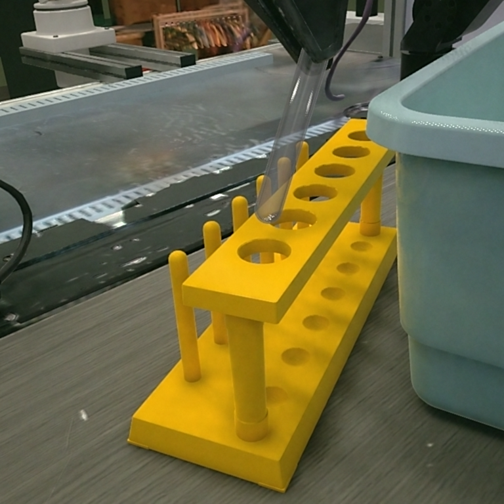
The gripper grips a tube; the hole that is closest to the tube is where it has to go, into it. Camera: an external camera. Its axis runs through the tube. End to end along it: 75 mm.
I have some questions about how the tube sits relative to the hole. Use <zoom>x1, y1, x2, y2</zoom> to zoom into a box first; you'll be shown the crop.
<zoom>190, 120, 360, 290</zoom>
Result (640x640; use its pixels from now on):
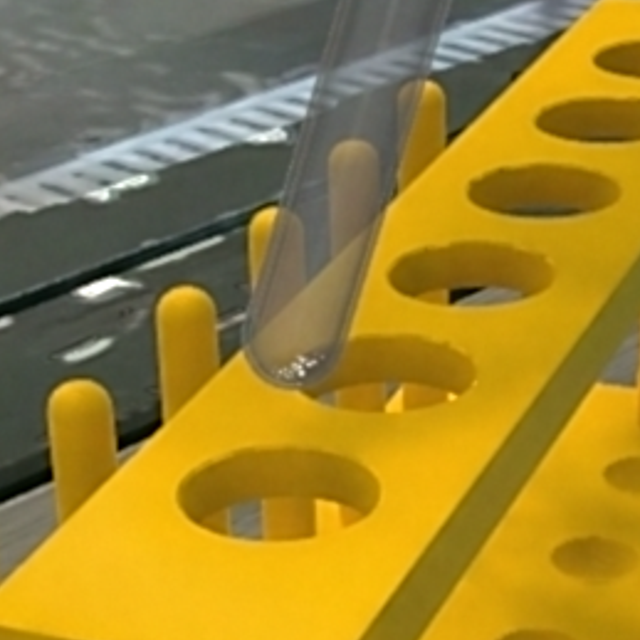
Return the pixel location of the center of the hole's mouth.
(280, 490)
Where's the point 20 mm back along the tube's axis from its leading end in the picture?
(330, 214)
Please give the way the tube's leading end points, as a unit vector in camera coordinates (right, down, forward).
[-0.29, 0.96, -0.01]
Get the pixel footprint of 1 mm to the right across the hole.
9.3
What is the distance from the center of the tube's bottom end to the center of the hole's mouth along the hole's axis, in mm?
7.3
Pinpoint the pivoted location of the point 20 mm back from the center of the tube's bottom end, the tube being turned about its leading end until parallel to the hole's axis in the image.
(269, 217)
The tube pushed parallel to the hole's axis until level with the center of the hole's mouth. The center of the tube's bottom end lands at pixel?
(281, 447)
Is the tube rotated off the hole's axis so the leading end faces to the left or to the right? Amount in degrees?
19.6 degrees left
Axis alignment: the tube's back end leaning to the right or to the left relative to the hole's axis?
right
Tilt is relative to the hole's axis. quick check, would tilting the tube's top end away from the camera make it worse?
yes
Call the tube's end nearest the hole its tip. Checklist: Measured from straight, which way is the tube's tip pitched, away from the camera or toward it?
The tip is pitched 29.1° toward the camera.
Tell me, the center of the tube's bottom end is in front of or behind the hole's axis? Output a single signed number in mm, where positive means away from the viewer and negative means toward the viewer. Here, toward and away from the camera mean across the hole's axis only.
10.3
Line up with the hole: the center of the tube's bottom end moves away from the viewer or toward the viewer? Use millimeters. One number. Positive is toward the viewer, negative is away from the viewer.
10.3
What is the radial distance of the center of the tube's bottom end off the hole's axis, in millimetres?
10.3
